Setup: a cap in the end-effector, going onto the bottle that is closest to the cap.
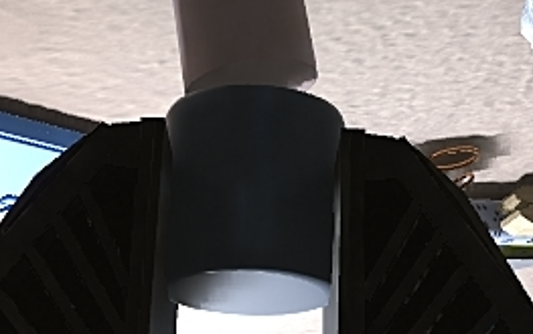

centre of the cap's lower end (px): [255, 114]
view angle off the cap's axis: 68°
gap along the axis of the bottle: 2.8 mm
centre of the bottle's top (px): [251, 86]
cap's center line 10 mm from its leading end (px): [250, 232]

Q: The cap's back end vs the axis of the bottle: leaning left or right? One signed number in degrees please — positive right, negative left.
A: -12
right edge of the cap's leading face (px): [346, 116]
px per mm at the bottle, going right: 11.7
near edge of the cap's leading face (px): [250, 79]
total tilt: 12°
